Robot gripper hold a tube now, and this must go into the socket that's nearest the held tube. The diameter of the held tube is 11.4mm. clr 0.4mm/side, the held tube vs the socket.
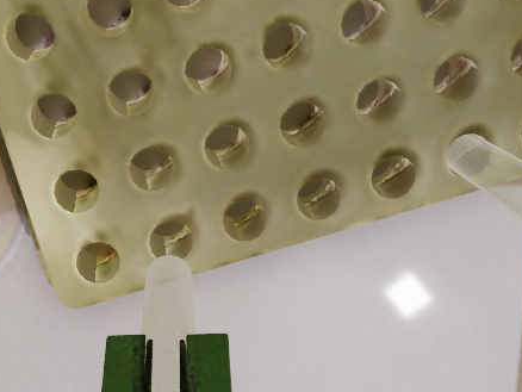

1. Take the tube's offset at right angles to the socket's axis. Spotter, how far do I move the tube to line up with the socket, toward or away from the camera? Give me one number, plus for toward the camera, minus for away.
-2.0 mm
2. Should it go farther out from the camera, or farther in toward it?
Farther out from the camera, 2.0 mm.
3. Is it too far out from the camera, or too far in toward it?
Too far in toward the camera, 2.0 mm.
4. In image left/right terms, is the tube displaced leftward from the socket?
Yes
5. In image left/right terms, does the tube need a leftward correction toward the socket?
No
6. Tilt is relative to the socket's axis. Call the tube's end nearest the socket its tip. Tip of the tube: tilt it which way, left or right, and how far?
4° to the left
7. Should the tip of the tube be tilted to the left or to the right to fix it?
The tip should be tilted to the left.
